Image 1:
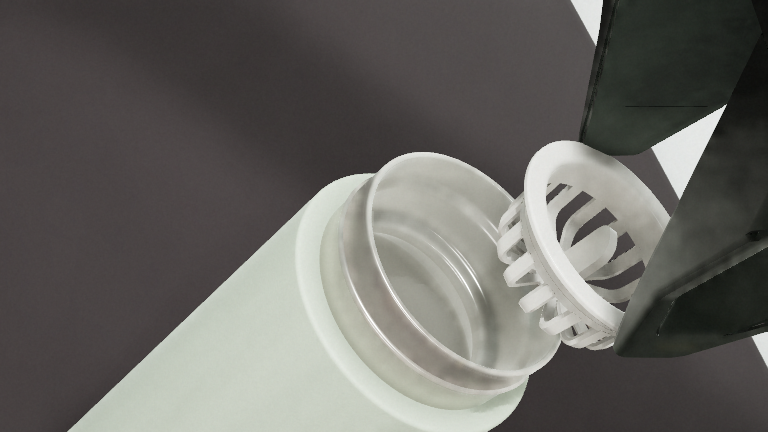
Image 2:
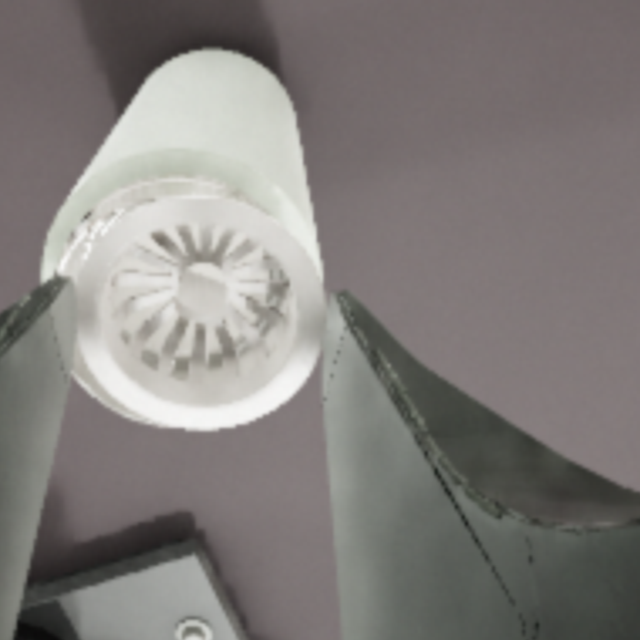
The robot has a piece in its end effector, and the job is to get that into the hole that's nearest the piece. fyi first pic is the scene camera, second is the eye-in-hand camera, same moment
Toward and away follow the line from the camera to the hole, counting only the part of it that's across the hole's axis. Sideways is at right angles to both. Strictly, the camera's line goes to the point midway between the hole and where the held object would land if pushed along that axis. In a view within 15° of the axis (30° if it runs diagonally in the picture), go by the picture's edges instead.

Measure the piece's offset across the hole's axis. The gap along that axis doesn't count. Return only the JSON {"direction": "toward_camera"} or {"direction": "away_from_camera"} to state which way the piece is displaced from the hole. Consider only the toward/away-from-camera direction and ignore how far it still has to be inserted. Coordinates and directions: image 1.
{"direction": "away_from_camera"}
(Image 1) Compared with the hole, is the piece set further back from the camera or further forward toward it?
Further back
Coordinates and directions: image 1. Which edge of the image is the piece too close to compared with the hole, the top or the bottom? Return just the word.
bottom
